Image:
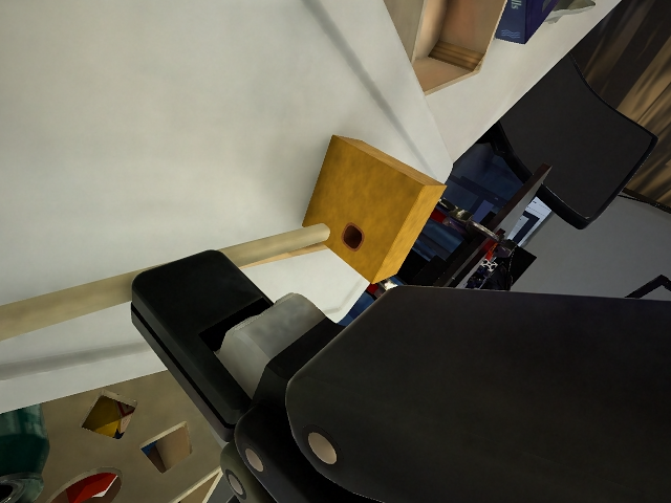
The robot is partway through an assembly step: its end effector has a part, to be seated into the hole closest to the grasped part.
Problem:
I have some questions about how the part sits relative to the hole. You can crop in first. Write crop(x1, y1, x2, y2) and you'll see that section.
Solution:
crop(260, 160, 420, 320)
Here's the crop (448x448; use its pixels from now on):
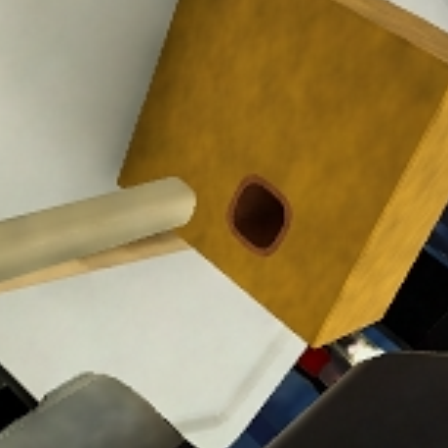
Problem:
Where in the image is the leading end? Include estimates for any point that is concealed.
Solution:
[179, 200]
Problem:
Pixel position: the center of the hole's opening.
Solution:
[258, 216]
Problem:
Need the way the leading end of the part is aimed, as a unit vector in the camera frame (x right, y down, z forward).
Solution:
[0.64, -0.24, 0.73]
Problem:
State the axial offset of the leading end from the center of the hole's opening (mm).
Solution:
29.1 mm
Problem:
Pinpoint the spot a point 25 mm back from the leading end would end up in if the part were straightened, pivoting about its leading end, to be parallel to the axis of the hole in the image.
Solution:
[37, 223]
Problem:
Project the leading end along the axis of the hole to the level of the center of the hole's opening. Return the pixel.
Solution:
[295, 180]
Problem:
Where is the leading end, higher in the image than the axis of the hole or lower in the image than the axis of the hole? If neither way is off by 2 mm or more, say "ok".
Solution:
Higher
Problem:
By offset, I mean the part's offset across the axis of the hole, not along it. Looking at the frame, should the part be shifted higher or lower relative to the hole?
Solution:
Lower
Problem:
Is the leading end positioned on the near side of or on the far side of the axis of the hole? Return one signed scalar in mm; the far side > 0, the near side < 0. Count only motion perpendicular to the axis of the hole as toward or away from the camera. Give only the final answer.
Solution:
-9.3
